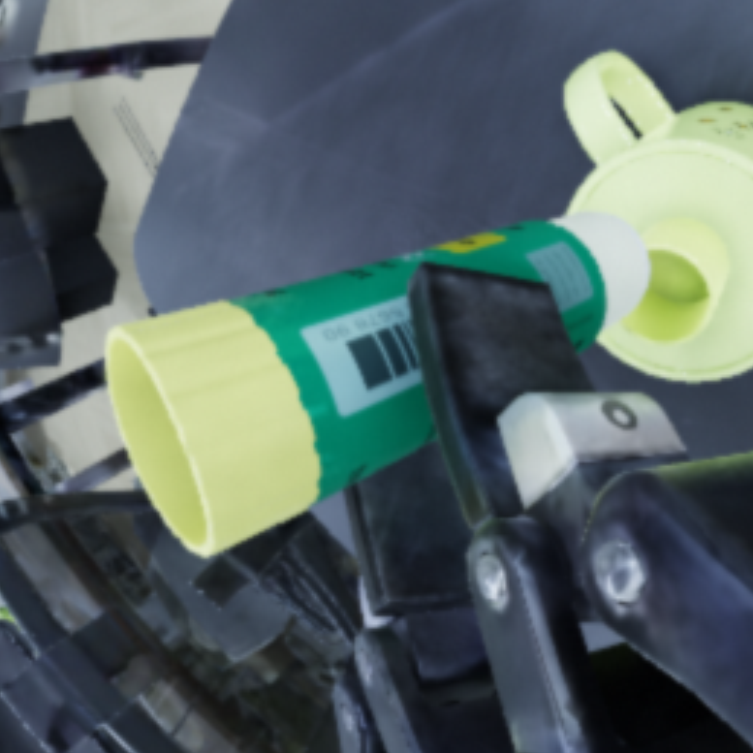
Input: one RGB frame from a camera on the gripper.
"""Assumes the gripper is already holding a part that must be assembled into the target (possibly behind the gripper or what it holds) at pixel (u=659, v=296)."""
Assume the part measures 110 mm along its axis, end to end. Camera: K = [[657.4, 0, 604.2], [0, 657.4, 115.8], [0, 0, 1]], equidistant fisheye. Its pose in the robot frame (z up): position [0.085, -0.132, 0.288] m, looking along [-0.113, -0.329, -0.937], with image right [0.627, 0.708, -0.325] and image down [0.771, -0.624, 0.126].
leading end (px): [604, 262]
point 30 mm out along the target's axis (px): [627, 344]
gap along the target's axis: 2.37 cm
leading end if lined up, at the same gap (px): [635, 332]
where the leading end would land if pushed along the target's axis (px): [632, 234]
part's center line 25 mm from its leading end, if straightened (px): [564, 302]

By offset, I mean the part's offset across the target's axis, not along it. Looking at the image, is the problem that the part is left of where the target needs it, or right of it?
It's left of it.

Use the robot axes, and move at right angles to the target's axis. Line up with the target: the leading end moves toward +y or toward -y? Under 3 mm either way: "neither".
-y

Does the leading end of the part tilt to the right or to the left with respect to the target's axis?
right

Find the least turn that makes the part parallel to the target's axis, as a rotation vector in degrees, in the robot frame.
[-5, 10, 0]

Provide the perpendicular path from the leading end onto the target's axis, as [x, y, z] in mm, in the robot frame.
[18.3, -5.6, 0.0]

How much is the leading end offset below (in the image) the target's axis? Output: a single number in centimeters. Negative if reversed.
-1.74

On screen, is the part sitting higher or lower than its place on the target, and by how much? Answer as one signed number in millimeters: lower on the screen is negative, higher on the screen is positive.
+17.4 mm

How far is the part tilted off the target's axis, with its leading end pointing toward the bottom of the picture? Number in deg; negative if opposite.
4
